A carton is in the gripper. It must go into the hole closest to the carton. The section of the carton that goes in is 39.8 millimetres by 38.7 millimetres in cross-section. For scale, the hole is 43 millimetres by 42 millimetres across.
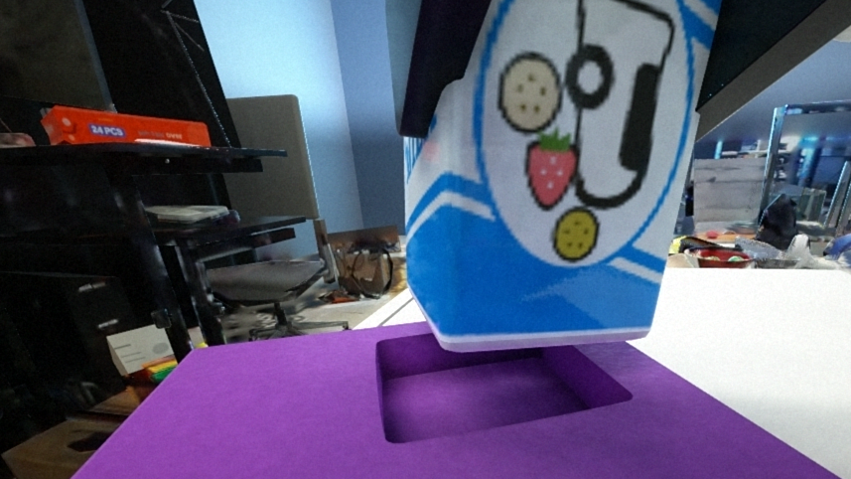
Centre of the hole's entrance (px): [484, 365]
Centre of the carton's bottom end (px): [513, 314]
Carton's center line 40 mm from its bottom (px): [533, 83]
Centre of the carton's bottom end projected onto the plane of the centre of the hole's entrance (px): [513, 352]
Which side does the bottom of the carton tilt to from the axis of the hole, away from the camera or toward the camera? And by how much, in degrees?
Toward, 1.8 degrees
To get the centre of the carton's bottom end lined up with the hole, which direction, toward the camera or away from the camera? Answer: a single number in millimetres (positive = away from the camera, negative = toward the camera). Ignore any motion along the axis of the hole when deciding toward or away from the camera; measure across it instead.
-5.8
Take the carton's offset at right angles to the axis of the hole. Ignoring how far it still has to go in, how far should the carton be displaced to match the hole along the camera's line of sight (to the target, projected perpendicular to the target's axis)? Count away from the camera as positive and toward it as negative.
-5.8 mm
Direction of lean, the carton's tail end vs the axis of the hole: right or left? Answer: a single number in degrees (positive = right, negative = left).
+5.0
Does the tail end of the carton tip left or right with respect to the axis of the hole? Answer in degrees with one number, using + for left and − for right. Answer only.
-5.0
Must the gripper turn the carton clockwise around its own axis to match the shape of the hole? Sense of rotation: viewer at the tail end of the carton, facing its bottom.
Yes
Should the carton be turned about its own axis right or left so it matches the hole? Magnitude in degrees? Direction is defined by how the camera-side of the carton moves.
Left, 2.3 degrees
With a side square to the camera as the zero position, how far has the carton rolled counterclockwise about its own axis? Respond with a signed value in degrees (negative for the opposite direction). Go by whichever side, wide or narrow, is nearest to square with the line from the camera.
+23.0
